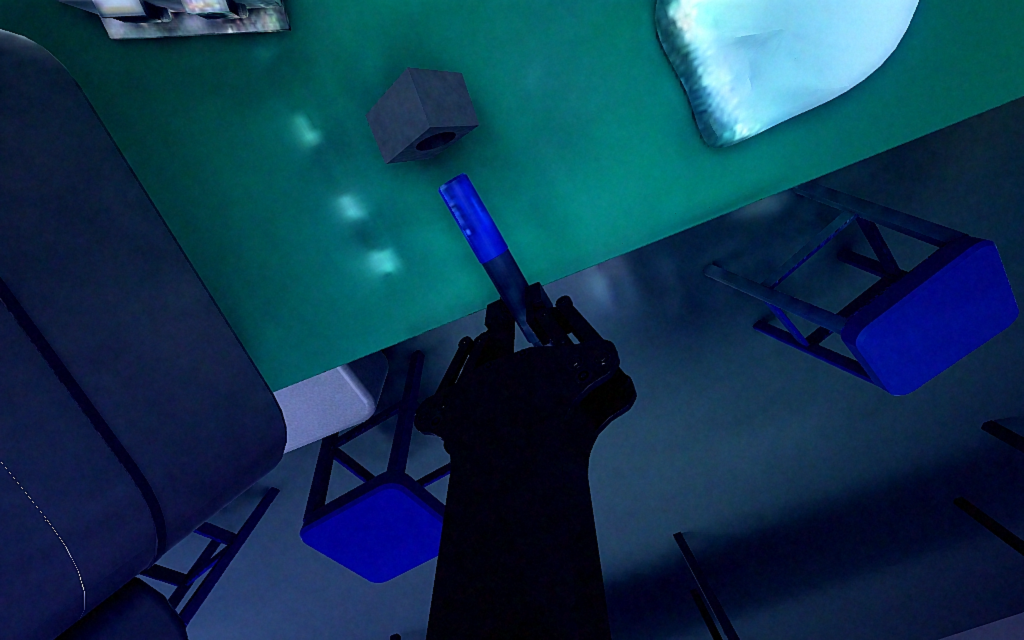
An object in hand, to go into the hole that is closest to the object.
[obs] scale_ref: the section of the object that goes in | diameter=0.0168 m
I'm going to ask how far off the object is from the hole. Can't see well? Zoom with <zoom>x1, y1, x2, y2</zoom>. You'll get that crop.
<zoom>350, 70, 580, 300</zoom>
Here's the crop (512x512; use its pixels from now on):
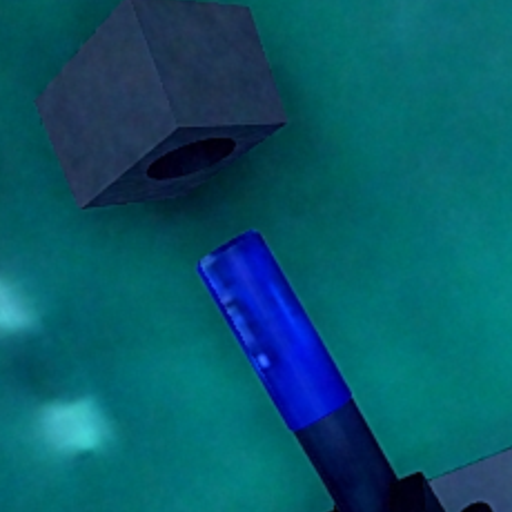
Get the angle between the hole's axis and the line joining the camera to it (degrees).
74.8 degrees
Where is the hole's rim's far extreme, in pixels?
x=196, y=171
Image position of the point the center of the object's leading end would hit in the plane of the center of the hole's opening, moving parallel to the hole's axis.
x=191, y=156
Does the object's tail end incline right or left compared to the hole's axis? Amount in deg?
right, 10.3 degrees
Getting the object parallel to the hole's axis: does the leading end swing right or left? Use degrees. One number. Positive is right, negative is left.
10.3
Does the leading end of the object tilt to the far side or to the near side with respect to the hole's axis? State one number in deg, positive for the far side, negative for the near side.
-6.0
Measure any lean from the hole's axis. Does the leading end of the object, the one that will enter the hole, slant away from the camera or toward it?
toward
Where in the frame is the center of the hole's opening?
x=191, y=159
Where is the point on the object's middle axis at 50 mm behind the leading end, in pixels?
x=336, y=439
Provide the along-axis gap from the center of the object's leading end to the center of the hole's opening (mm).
19.4 mm
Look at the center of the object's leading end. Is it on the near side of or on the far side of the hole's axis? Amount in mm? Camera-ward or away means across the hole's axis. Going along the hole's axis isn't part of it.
near side, 2.0 mm
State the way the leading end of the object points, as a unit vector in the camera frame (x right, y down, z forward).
[-0.49, -0.81, -0.33]
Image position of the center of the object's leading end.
x=225, y=246
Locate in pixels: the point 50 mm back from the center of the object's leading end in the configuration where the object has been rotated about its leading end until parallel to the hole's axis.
x=304, y=458
